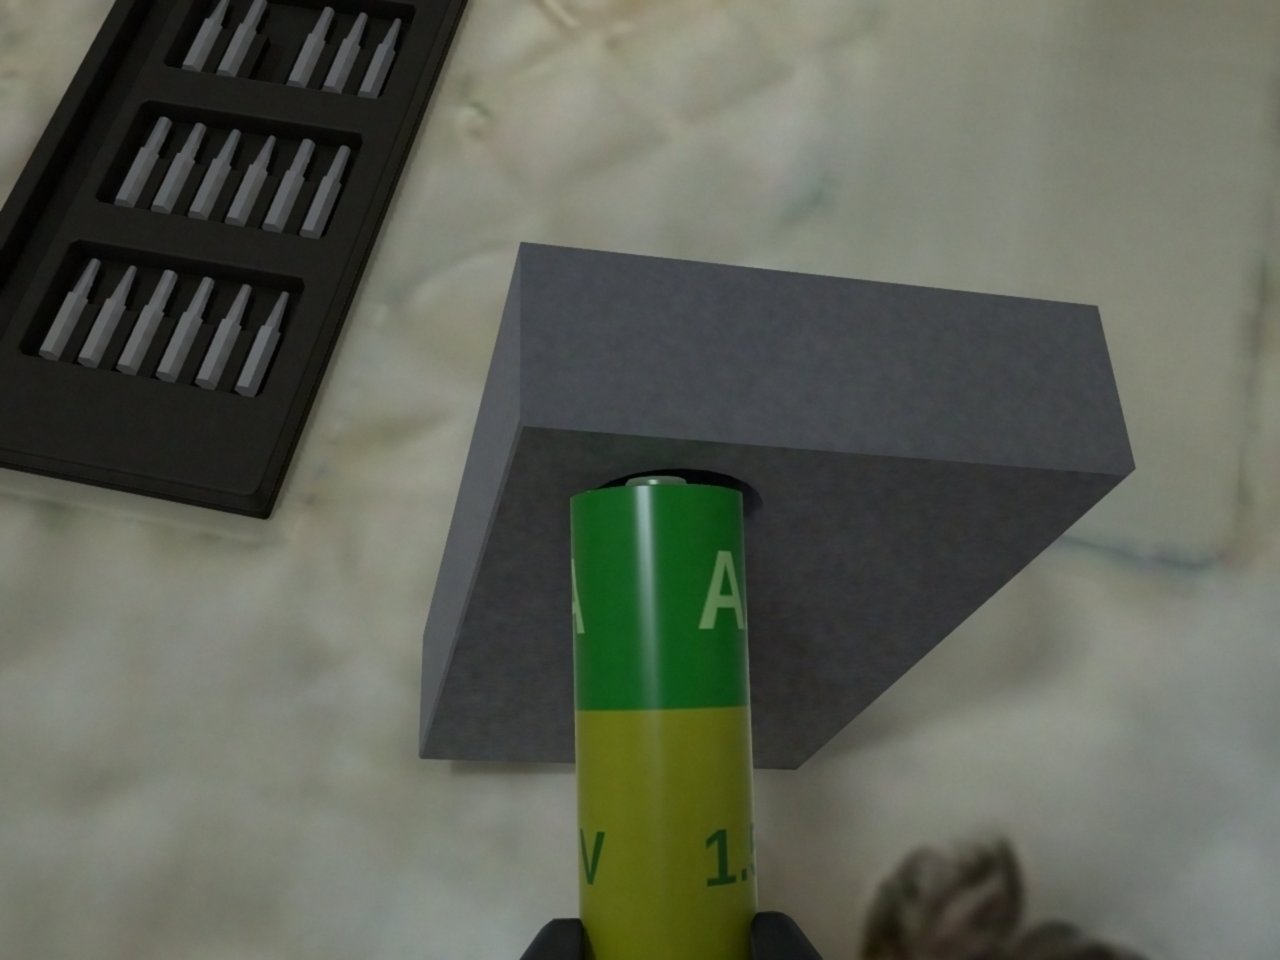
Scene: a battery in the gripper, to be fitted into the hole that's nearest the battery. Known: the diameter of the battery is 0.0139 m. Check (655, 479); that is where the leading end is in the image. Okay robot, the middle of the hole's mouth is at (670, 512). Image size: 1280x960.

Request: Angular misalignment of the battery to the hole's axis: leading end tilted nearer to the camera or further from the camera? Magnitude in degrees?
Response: 20° nearer
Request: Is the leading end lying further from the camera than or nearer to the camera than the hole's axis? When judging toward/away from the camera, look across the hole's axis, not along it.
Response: nearer
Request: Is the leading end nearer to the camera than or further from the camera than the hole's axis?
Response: nearer
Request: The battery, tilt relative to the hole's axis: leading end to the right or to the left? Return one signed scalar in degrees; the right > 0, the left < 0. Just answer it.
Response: 1
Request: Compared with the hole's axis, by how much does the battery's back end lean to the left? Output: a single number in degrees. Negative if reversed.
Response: 1
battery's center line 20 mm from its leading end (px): (663, 729)
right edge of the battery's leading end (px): (741, 477)
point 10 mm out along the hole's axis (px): (676, 615)
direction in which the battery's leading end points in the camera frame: [-0.03, -0.99, 0.14]
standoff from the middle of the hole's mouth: 3 mm
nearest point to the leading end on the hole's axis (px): (672, 546)
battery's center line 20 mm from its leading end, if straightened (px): (667, 716)
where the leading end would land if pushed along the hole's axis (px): (653, 444)
